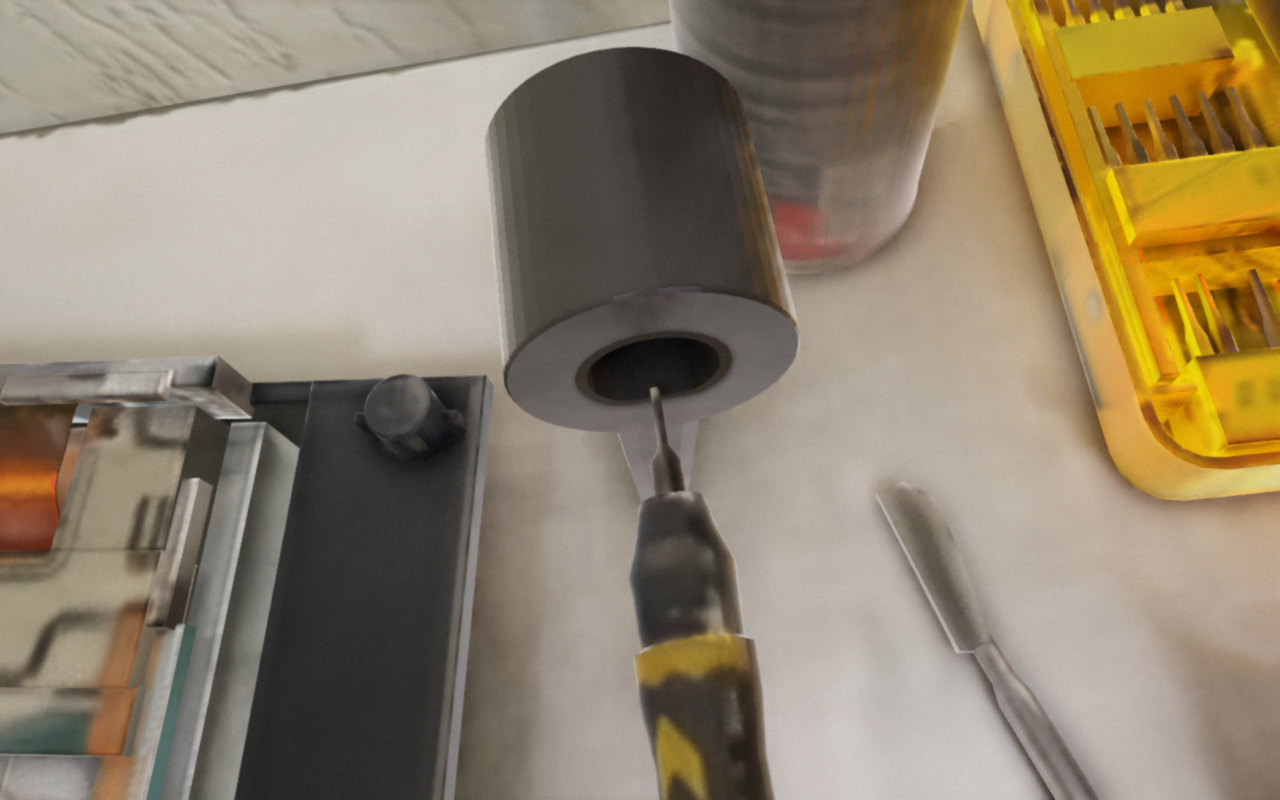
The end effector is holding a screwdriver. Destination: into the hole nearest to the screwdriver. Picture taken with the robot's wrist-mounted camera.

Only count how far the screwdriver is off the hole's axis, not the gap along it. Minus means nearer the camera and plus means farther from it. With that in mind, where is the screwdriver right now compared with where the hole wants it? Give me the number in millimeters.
+2.3 mm
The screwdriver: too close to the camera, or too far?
Too far
